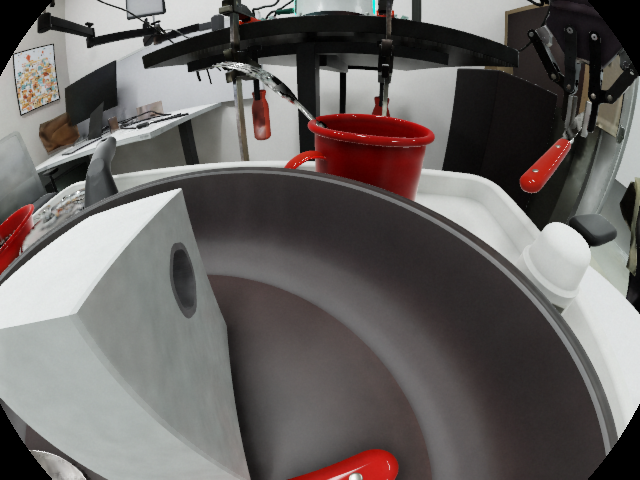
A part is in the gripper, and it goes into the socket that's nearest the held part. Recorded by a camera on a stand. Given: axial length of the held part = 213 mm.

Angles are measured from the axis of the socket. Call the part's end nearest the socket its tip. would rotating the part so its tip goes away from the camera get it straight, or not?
no
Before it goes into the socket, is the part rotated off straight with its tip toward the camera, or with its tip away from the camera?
It's rotated with its tip away from the camera.
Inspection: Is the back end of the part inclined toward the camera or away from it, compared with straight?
The back end is inclined 13° toward the camera.
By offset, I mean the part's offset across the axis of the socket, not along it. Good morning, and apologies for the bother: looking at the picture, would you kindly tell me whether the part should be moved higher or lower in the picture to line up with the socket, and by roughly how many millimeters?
Lower, by 2.6 mm
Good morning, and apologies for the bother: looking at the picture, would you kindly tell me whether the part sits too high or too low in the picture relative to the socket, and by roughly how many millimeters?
Too high, by 2.6 mm
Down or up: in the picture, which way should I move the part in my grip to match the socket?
down
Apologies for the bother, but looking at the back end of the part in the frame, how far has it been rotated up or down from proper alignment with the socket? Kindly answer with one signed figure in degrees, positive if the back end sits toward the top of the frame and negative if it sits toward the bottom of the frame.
+20°
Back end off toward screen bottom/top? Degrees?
Toward screen top, 20°
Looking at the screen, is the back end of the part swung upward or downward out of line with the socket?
upward
